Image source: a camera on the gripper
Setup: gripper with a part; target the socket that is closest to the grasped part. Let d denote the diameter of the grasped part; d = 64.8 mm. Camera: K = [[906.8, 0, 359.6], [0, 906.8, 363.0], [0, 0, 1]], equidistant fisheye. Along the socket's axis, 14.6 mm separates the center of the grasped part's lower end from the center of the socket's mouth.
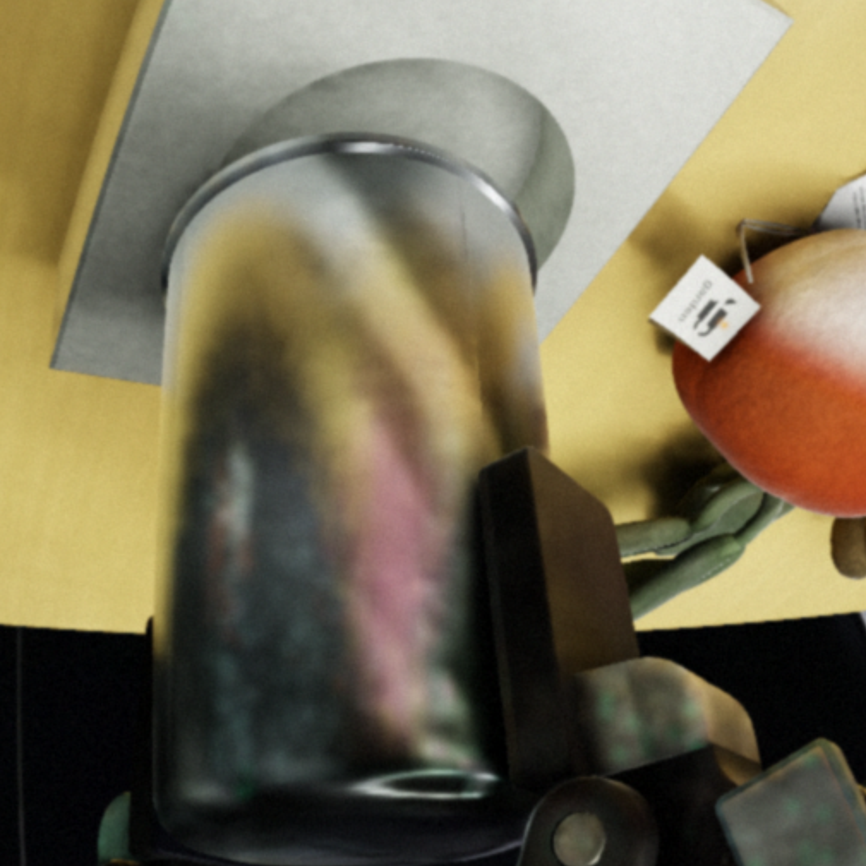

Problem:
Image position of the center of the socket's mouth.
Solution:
x=394, y=221
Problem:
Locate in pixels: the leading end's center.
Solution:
x=349, y=286
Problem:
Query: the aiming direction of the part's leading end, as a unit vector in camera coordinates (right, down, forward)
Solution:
[-0.03, -0.76, 0.65]
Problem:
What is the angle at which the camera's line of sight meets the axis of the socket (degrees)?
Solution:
42.8°
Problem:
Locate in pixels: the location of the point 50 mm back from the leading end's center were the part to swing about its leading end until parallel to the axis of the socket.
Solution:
x=405, y=541
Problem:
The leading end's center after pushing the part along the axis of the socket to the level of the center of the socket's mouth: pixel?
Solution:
x=336, y=231
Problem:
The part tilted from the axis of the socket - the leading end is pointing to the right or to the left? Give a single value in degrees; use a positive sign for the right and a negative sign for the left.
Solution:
7.5
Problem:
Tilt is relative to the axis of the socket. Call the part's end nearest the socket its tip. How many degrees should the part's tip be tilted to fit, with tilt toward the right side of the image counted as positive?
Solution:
-7.5°
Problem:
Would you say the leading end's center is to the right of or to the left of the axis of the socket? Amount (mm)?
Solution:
Left, 10.7 mm
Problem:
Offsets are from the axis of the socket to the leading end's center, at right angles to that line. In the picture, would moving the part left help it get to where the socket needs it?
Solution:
No
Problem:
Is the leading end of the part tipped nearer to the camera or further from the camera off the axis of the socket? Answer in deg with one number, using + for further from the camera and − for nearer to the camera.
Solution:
2.3
